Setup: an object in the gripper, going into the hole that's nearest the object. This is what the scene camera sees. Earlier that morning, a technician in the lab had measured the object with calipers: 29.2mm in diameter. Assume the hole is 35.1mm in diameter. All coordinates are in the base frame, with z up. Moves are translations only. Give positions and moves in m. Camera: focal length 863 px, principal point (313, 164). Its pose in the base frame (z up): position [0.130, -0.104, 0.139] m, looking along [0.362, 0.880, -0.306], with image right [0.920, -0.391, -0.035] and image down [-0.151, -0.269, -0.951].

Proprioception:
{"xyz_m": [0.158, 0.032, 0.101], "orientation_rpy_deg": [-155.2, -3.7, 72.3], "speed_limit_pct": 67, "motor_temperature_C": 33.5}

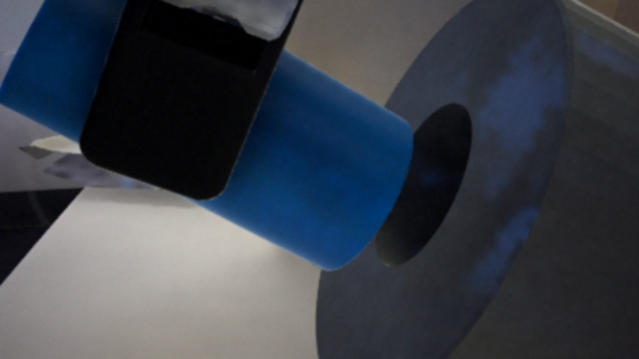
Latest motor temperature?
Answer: 33.5 C
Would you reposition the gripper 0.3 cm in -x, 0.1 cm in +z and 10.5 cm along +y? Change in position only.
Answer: [-0.003, 0.105, 0.001]
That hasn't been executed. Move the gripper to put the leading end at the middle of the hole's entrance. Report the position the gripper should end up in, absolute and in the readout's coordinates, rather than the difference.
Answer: [0.178, 0.047, 0.095]
